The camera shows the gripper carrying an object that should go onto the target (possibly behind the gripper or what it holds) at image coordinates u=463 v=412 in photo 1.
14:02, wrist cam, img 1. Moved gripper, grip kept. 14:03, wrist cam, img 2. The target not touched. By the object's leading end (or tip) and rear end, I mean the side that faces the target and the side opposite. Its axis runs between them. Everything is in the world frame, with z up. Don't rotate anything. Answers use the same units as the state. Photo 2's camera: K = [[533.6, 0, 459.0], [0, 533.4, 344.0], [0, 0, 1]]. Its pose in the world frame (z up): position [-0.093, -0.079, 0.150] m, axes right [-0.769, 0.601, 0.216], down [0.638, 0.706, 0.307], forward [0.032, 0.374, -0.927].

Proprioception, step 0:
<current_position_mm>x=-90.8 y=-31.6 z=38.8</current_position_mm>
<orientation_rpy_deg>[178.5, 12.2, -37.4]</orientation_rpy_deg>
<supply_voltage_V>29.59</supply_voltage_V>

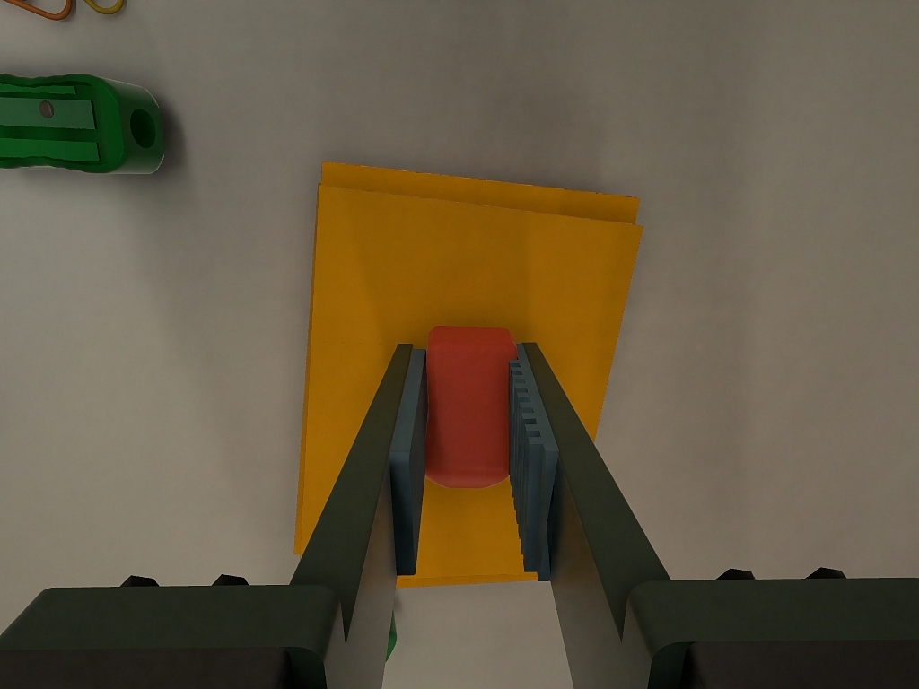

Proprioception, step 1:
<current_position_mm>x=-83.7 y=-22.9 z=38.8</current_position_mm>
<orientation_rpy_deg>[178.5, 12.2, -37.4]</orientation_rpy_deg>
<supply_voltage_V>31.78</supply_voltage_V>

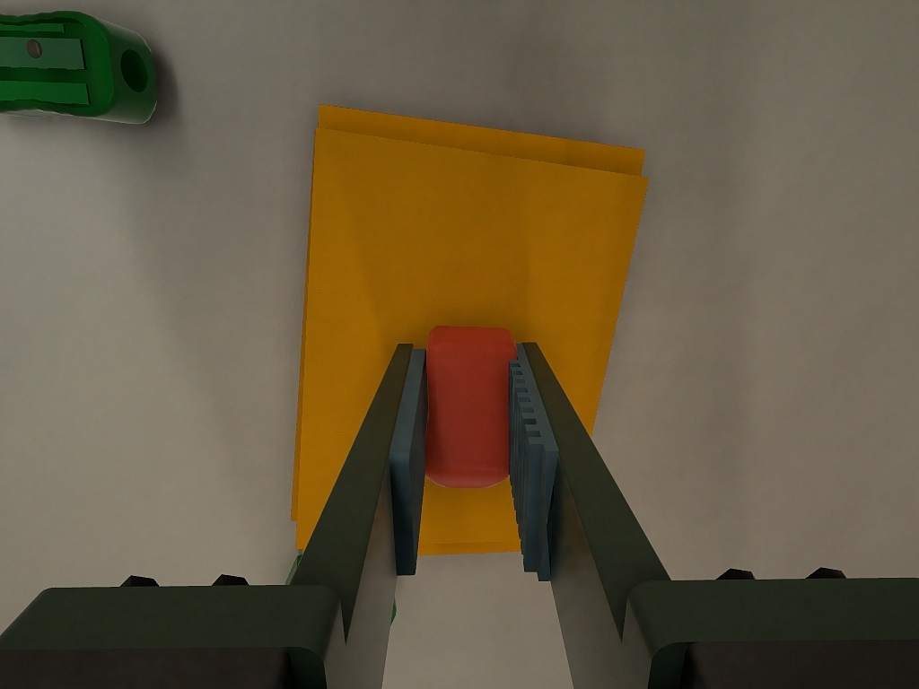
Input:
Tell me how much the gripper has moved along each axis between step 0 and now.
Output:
x=7.1 y=8.7 z=0.0

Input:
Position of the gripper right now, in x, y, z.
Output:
x=-83.7 y=-22.9 z=38.8
